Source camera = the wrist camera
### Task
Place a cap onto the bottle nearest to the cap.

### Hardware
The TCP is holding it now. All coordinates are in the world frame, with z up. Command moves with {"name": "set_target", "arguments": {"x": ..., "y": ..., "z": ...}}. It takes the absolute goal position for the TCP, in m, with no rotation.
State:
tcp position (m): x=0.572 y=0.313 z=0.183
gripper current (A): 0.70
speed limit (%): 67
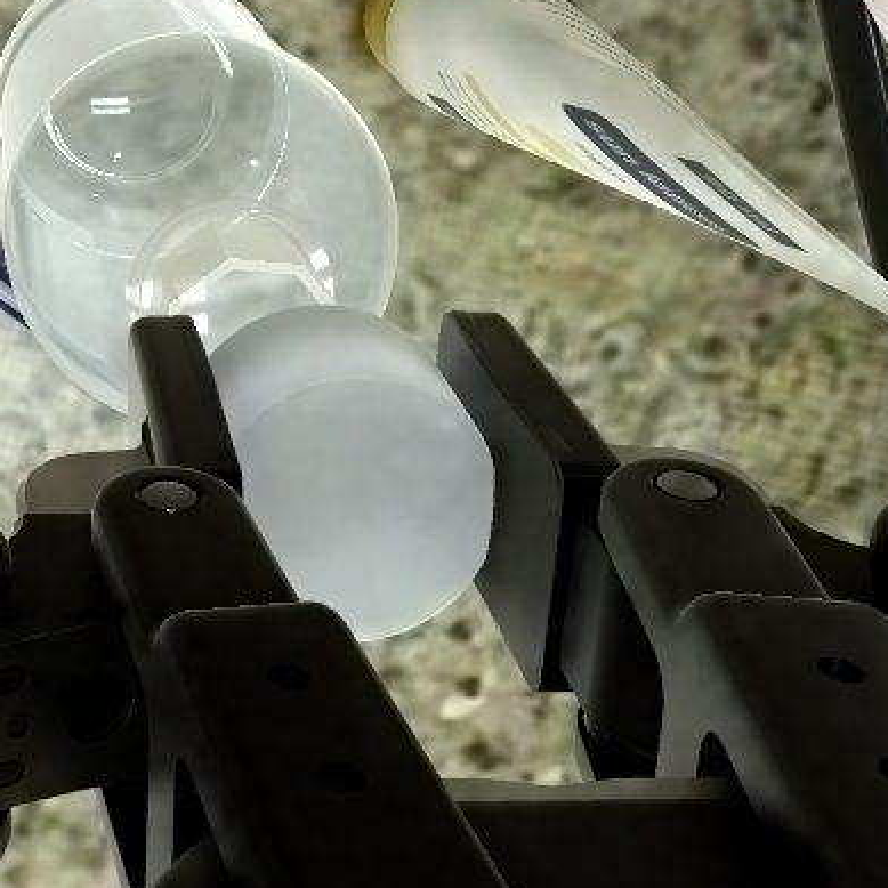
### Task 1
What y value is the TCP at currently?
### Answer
0.313
